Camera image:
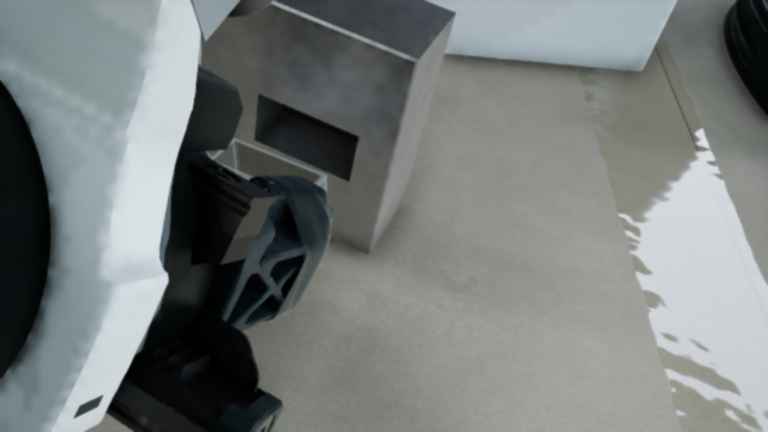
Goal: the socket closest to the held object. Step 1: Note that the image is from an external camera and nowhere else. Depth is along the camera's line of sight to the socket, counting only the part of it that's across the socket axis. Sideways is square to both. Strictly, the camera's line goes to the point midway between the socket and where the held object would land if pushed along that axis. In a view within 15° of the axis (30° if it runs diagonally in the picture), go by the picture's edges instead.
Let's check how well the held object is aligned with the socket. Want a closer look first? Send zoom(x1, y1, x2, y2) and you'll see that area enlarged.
zoom(180, 40, 410, 270)
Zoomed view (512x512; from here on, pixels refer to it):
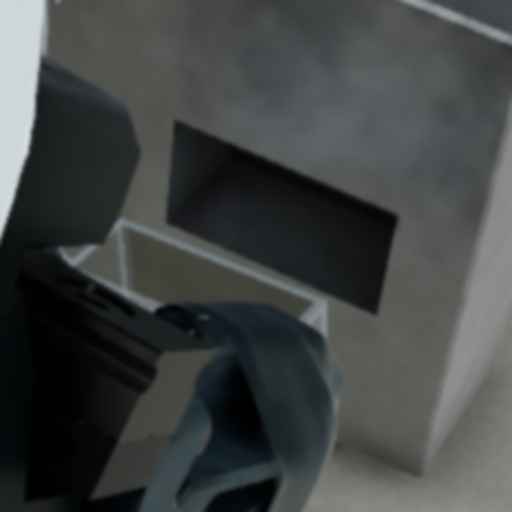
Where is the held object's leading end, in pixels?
(224, 306)
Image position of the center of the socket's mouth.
(277, 219)
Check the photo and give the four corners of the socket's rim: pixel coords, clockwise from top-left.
(174, 119), (397, 215), (376, 316), (165, 222)
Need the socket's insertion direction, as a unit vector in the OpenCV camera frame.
[0.39, -0.60, 0.70]
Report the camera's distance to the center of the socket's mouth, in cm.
21.5 cm
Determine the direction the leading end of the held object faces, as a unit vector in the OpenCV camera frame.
[0.47, -0.58, 0.66]
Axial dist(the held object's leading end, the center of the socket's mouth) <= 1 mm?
no
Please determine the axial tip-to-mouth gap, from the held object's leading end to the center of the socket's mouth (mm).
13 mm
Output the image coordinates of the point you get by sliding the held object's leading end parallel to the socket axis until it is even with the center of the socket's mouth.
(275, 247)
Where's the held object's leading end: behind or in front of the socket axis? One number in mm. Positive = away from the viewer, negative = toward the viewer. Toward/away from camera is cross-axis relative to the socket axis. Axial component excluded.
4
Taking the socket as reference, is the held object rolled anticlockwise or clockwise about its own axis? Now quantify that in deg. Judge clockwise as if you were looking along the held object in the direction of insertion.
anticlockwise, 7°
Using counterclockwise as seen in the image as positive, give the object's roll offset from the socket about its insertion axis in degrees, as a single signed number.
7
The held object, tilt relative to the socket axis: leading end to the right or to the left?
right
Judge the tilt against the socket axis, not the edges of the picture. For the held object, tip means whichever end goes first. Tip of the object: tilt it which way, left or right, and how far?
4° to the left
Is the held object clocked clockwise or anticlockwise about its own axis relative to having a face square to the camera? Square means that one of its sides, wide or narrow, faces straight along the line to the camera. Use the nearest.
anticlockwise
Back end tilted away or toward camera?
away
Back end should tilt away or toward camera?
toward
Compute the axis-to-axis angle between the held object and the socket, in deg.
5°
